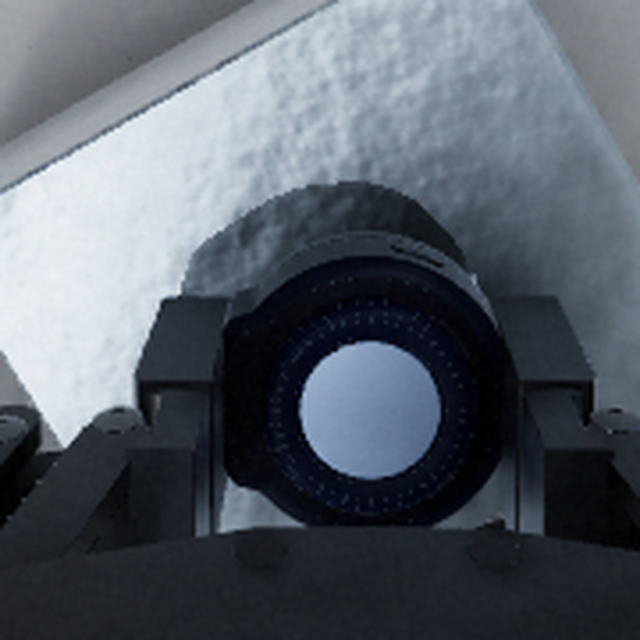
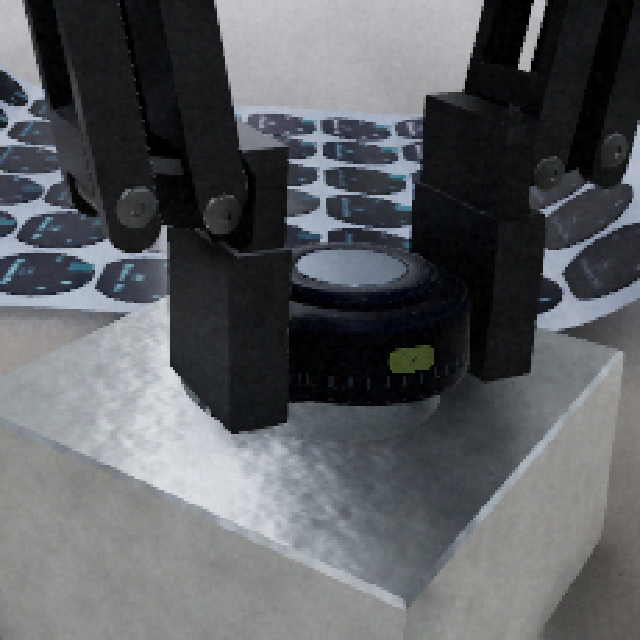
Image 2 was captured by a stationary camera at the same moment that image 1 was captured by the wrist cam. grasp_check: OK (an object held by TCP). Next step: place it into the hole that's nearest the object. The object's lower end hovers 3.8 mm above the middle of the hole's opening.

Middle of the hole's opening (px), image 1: [329, 323]
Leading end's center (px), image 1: [358, 364]
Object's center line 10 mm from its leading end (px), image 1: [360, 402]
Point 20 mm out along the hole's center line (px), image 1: [334, 406]
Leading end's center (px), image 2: [343, 358]
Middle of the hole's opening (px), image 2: [308, 379]
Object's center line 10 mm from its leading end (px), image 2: [344, 283]
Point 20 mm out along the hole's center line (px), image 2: [317, 232]
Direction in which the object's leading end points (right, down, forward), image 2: [0.01, 0.99, 0.16]
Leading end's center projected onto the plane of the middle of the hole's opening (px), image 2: [341, 386]
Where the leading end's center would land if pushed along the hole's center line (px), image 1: [356, 350]
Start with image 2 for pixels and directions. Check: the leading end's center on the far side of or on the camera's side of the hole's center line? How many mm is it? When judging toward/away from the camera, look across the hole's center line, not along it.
1 mm to the camera's side
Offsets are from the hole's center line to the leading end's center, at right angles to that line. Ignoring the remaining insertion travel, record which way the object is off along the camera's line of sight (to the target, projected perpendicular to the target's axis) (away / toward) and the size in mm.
Toward, 1 mm
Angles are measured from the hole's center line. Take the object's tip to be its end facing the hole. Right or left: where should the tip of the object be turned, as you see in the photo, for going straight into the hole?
left
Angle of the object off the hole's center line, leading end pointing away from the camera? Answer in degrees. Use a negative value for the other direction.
-2
